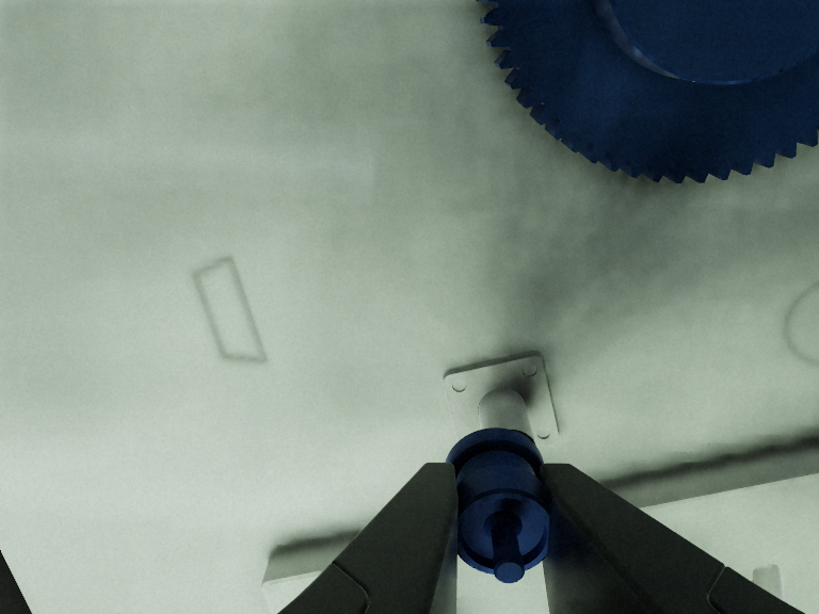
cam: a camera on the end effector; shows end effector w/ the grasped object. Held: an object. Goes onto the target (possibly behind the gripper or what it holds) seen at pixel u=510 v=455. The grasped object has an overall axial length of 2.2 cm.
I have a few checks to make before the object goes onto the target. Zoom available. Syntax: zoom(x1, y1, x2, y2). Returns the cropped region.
zoom(370, 360, 610, 600)
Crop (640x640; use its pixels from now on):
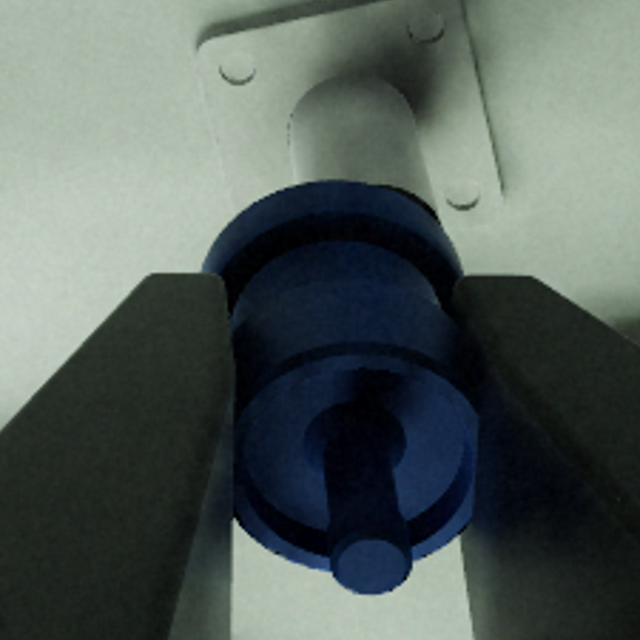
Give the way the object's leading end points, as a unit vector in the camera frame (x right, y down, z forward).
[0.02, -0.35, 0.94]
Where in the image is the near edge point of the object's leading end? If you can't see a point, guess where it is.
(309, 175)
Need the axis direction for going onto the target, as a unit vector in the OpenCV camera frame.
[0.03, -0.33, 0.94]
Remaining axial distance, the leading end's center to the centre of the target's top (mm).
6.5 mm
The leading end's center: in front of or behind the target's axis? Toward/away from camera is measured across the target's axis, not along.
In front
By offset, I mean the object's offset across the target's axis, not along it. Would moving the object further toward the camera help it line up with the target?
No
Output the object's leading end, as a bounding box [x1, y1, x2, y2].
[196, 175, 464, 402]
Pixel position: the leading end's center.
(330, 291)
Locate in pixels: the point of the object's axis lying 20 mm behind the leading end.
(363, 530)
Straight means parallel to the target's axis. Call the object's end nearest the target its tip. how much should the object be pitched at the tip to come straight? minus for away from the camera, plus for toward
-2°
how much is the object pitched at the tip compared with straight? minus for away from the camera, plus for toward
+2°
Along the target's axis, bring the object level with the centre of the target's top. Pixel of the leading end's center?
(321, 233)
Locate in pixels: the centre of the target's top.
(375, 252)
